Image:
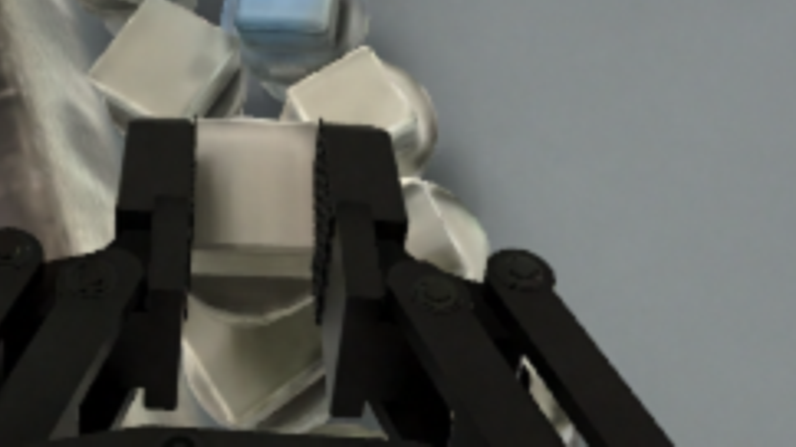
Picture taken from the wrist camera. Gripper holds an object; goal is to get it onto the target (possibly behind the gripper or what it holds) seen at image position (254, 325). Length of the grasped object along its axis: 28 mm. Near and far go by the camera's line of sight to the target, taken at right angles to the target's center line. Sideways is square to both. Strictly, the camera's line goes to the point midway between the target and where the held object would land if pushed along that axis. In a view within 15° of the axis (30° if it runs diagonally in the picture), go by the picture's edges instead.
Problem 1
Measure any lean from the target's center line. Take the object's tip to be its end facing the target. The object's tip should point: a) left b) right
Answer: b
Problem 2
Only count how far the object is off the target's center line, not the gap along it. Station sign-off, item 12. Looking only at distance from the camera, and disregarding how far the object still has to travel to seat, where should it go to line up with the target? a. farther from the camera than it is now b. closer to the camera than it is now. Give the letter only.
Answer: b
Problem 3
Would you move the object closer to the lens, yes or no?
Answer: Yes
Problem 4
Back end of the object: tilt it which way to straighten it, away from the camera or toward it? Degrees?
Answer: Away from the camera, 7°
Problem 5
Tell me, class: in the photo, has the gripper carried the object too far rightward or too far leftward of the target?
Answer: It has carried it too far rightward.
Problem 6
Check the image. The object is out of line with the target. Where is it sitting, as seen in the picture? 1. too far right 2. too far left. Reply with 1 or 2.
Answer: 1
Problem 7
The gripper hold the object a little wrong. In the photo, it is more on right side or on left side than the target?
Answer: Right side
